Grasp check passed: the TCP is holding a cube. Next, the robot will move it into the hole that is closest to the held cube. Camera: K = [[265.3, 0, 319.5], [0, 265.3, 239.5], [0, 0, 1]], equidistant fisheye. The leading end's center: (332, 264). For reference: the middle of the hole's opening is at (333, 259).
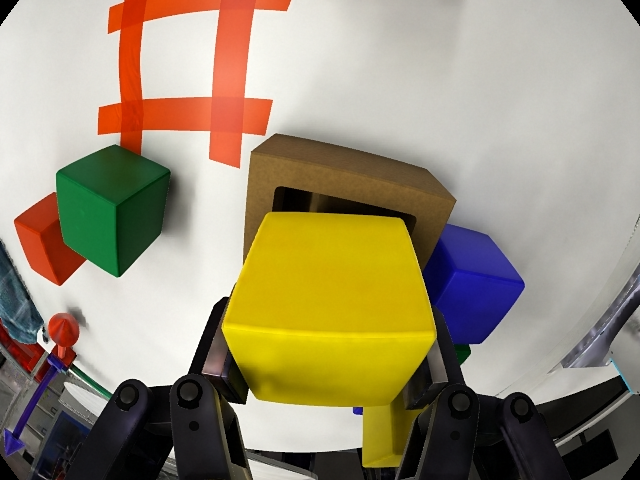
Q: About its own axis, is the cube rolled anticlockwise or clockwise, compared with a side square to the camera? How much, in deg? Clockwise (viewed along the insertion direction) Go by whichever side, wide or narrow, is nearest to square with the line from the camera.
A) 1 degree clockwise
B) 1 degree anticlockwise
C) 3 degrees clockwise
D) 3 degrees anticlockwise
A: C
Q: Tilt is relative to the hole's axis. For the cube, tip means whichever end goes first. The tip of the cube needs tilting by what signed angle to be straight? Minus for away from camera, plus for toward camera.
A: -5°
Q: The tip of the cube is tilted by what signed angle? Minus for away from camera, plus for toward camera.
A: +5°
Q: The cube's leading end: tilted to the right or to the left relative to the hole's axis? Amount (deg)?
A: left, 1 degree
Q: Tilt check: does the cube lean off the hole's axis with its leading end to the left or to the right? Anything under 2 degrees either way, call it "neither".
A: neither
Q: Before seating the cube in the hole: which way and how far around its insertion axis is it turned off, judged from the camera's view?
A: counterclockwise 10°
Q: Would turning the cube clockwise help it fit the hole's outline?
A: Yes.
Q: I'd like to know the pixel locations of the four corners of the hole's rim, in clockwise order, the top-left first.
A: (275, 184), (419, 216), (375, 313), (263, 292)
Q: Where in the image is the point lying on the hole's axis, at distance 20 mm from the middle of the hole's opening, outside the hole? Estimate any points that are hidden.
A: (332, 293)
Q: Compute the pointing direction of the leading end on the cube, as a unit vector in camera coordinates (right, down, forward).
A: [0.04, -0.60, 0.80]
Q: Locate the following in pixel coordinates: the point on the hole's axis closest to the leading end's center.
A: (333, 263)
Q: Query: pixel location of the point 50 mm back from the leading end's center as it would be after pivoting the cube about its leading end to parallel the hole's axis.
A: (326, 376)
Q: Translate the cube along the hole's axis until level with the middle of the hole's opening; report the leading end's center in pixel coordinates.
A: (332, 260)
